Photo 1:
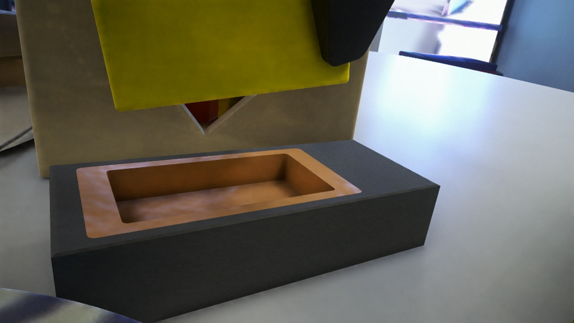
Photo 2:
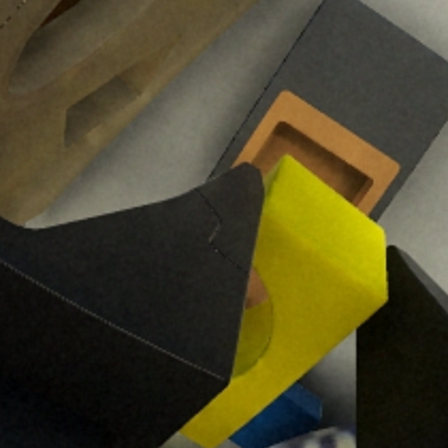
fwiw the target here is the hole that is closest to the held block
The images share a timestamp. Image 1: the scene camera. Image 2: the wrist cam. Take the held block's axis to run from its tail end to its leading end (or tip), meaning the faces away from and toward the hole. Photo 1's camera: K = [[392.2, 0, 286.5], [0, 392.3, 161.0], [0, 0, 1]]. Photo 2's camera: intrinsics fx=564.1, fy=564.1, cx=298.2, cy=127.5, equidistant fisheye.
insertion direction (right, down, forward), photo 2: [0.05, -0.13, 0.99]
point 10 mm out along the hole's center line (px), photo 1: (225, 150)
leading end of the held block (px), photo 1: (229, 80)
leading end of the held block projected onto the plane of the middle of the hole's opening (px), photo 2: (269, 237)
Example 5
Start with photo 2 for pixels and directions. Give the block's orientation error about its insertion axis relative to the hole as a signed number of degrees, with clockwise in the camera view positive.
6°
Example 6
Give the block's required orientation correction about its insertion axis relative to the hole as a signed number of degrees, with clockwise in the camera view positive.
-6°
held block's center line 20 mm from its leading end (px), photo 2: (242, 325)
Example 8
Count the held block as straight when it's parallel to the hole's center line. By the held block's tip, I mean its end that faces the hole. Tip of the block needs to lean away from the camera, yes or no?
Yes
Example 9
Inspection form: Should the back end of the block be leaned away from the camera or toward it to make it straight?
The back end should be leaned 9° toward the camera.
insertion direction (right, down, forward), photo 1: [-0.11, 0.92, 0.37]
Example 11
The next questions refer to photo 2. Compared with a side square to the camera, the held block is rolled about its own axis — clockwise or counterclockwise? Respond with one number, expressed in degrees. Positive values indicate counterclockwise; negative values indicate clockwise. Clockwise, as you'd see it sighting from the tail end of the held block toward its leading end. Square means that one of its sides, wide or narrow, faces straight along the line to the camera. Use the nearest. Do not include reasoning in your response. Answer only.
-23
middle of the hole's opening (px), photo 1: (223, 180)
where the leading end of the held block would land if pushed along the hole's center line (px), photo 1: (224, 180)
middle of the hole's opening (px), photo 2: (268, 237)
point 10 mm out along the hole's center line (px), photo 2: (264, 248)
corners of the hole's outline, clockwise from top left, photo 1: (105, 170), (286, 153), (336, 189), (122, 224)
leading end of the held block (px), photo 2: (256, 277)
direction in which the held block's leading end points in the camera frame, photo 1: [0.00, 0.88, 0.48]
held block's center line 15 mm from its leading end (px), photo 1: (225, 24)
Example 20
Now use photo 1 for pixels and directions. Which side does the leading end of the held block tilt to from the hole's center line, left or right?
right
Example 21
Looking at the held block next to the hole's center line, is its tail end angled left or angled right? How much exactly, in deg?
left, 7°
